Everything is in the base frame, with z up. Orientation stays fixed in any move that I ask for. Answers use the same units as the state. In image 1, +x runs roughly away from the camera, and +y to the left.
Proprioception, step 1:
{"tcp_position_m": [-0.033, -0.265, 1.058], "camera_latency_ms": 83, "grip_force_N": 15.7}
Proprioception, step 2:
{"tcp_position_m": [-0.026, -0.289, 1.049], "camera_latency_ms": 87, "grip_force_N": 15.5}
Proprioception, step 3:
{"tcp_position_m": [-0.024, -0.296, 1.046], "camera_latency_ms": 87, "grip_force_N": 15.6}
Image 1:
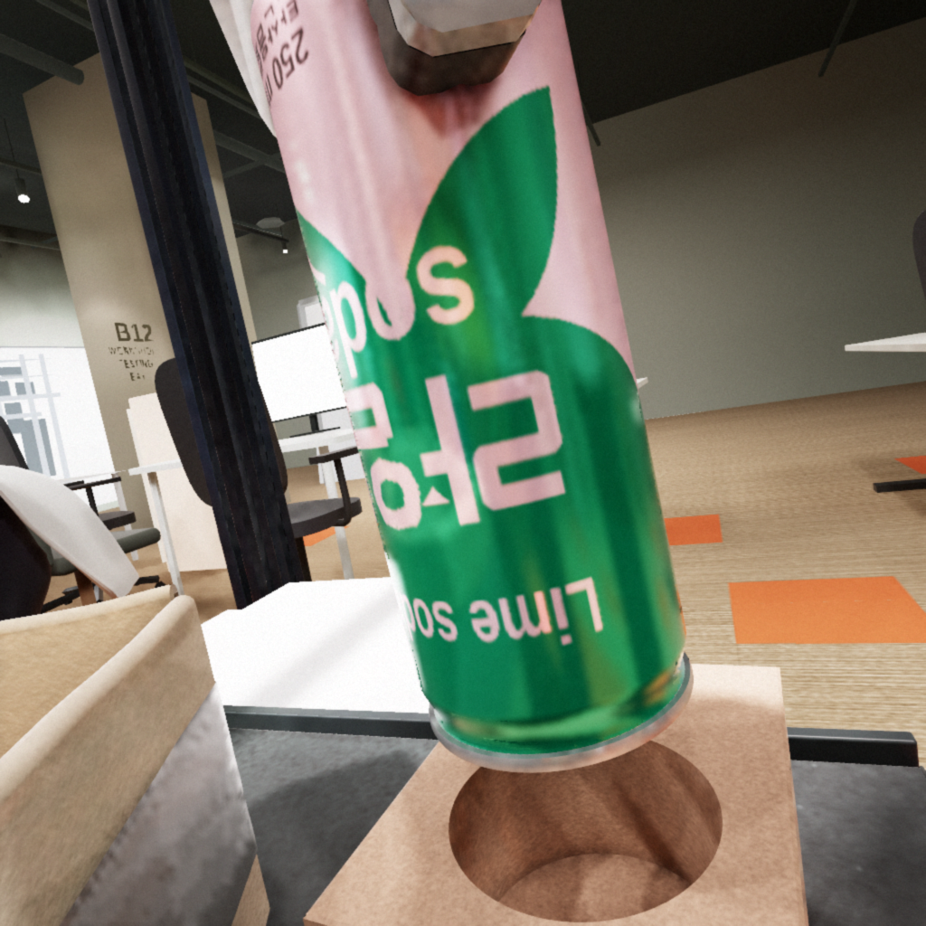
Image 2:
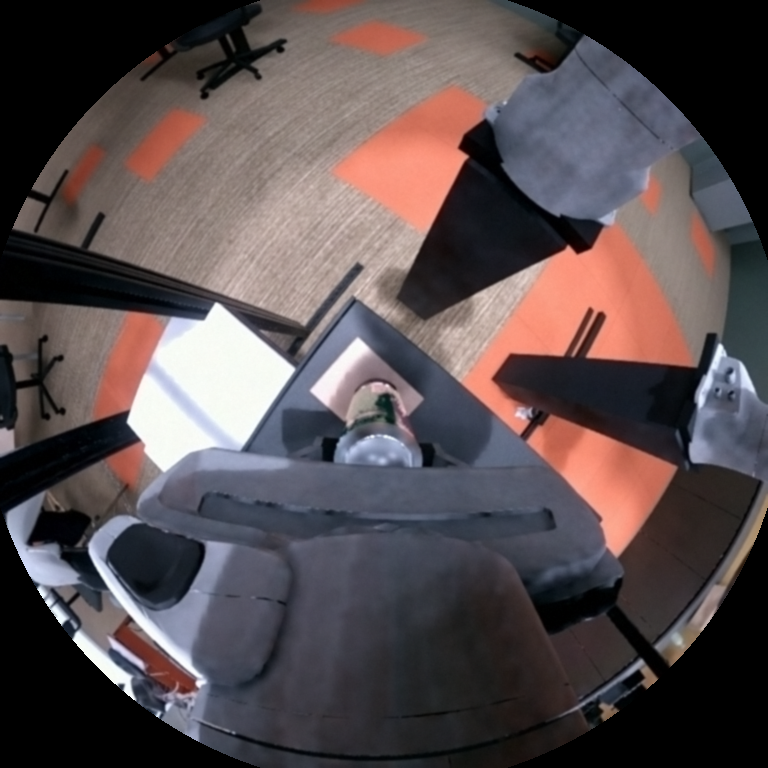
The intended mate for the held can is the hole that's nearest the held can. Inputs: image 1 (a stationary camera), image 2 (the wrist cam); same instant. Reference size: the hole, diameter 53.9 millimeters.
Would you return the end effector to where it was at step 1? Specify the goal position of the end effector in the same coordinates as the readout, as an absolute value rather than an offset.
[-0.033, -0.265, 1.058]
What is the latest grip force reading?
15.6 N
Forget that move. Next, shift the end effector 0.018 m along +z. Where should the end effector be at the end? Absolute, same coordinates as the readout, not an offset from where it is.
[-0.024, -0.296, 1.064]
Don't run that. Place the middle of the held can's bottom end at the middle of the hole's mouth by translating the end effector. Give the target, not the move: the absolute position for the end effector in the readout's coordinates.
[-0.025, -0.296, 1.021]
